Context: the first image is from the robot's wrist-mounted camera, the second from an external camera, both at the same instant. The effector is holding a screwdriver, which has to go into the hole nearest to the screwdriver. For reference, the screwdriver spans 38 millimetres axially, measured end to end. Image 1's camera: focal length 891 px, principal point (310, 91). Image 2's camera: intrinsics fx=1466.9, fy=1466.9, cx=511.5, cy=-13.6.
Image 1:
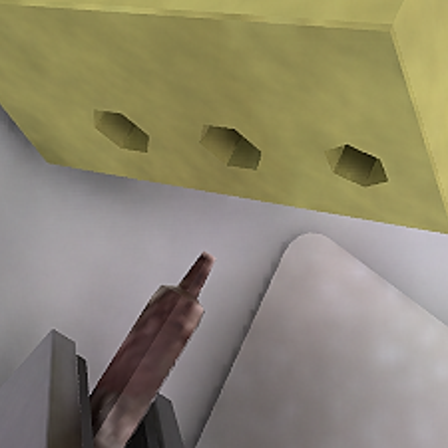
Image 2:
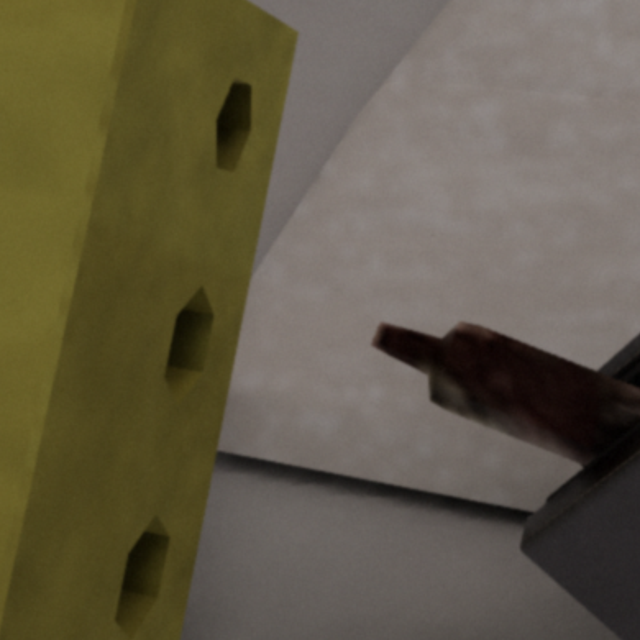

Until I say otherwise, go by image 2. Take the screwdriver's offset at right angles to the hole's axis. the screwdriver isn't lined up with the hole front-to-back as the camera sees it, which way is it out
back, away from the camera

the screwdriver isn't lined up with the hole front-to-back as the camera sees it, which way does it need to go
forward, toward the camera

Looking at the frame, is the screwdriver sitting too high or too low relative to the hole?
Too high

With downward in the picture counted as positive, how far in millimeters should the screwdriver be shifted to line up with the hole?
+4 mm

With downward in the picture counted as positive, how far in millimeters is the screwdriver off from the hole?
-4 mm

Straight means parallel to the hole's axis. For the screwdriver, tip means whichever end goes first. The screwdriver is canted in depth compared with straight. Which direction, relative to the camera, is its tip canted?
Toward the camera

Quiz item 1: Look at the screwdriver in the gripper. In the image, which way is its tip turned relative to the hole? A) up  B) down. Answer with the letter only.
A
